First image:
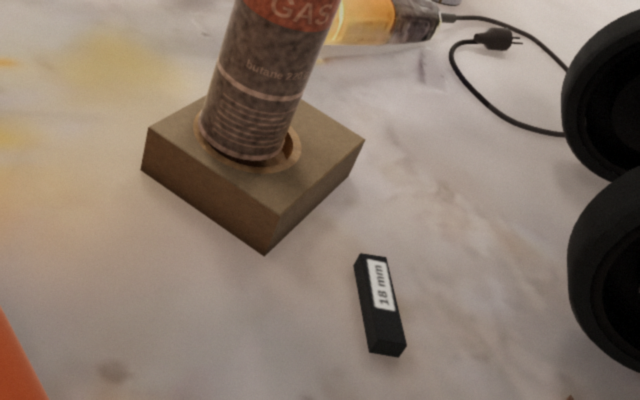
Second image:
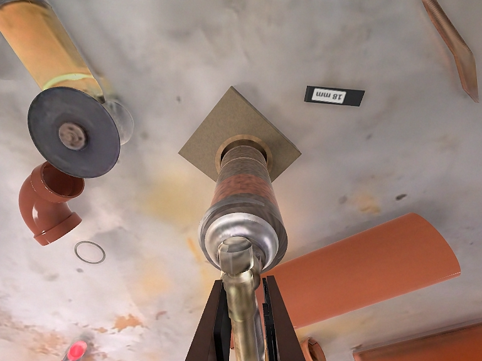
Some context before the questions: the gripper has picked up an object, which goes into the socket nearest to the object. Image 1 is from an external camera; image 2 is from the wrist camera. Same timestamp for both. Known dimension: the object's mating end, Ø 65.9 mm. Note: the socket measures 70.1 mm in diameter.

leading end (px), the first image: [241, 131]
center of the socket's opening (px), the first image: [248, 135]
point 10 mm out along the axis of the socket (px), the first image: [251, 125]
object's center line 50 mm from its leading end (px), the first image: [260, 77]
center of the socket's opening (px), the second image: [243, 162]
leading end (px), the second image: [243, 167]
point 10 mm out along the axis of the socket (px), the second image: [243, 165]
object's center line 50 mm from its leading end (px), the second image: [243, 181]
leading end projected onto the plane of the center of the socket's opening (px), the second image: [243, 166]
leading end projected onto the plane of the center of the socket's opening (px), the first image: [240, 134]

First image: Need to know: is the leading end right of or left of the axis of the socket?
left

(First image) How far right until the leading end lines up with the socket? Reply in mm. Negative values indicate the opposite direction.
6.0

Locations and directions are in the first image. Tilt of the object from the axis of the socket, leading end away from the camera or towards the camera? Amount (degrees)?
0°

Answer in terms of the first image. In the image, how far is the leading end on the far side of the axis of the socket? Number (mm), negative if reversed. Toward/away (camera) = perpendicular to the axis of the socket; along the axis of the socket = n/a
-1.4

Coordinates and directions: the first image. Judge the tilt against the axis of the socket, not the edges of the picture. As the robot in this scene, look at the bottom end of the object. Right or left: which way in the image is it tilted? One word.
left

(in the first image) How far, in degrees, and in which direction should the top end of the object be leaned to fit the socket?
2° to the left
